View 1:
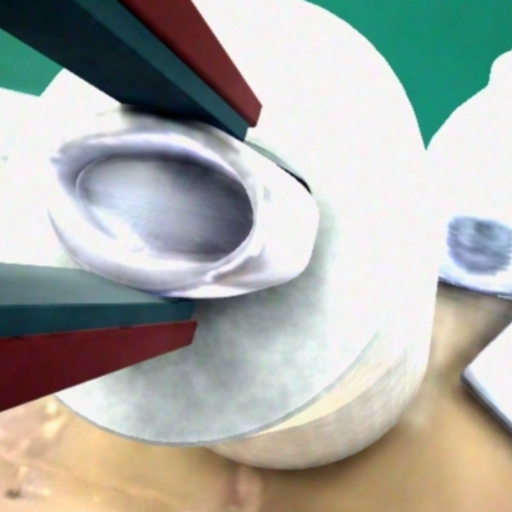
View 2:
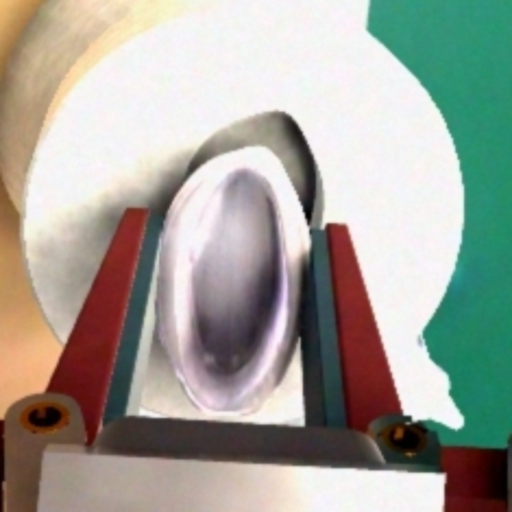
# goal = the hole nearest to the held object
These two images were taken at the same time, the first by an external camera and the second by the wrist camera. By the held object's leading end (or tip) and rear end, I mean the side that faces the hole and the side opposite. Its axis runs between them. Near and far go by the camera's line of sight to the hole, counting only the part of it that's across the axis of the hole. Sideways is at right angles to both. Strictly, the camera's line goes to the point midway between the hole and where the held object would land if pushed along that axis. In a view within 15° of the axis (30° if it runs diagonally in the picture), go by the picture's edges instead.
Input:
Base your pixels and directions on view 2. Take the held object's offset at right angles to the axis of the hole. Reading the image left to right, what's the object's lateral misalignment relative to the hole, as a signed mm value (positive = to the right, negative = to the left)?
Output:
-4.7 mm

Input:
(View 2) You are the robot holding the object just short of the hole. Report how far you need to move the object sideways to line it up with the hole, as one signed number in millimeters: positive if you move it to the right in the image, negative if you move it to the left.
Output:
+4.7 mm

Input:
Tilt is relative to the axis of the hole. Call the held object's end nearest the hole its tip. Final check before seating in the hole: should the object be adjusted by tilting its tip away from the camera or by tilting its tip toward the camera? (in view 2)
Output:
It should be adjusted by tilting its tip 7.6° toward the camera.

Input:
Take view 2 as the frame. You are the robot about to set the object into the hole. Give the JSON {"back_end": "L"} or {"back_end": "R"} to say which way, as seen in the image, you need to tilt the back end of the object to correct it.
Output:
{"back_end": "R"}

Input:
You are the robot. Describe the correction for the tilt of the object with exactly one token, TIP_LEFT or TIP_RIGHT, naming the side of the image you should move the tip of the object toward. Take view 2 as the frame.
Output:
TIP_LEFT

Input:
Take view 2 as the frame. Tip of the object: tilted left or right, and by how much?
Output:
Right by 3.7°

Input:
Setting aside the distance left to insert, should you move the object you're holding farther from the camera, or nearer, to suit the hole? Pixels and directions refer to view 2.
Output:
Nearer
